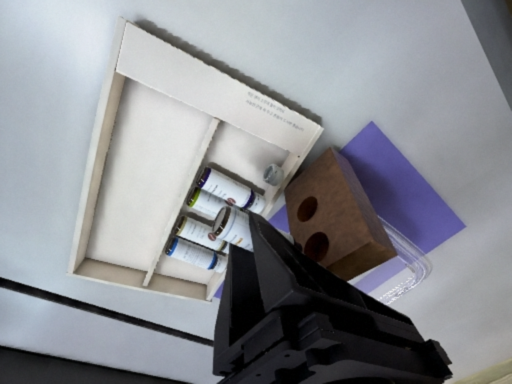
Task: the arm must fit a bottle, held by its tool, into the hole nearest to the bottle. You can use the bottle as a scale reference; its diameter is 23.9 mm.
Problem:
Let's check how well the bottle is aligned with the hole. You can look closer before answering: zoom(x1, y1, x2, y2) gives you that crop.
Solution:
zoom(190, 190, 340, 340)
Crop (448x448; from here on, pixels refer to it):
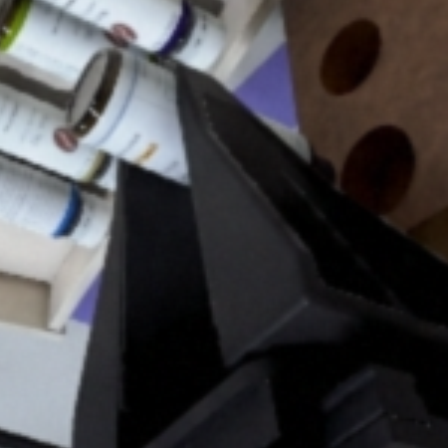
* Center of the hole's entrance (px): [375, 171]
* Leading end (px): [314, 189]
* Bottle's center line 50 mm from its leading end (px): [157, 119]
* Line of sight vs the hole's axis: 49 degrees
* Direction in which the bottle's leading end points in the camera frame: [0.83, 0.43, 0.34]
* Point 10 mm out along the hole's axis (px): [349, 158]
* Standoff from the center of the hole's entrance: 14.2 mm
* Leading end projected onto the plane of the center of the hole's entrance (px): [352, 206]
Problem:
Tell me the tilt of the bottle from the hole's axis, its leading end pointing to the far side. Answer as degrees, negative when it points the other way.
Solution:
-3
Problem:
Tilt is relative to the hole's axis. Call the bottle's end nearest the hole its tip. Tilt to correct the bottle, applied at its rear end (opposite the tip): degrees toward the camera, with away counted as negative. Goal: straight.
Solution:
3°
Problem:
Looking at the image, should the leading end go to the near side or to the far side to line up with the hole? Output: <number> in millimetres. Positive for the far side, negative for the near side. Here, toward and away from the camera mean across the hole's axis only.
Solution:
-3.1
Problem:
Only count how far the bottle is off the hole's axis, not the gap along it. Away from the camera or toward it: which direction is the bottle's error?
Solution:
Away from the camera.
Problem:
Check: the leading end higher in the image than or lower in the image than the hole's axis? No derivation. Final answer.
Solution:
Lower
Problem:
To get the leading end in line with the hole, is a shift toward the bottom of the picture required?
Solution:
No
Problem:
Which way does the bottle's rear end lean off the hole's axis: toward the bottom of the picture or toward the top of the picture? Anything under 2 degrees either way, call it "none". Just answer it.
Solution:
none
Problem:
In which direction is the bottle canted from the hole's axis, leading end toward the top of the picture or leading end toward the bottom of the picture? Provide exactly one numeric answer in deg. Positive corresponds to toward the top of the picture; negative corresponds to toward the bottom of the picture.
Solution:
+1
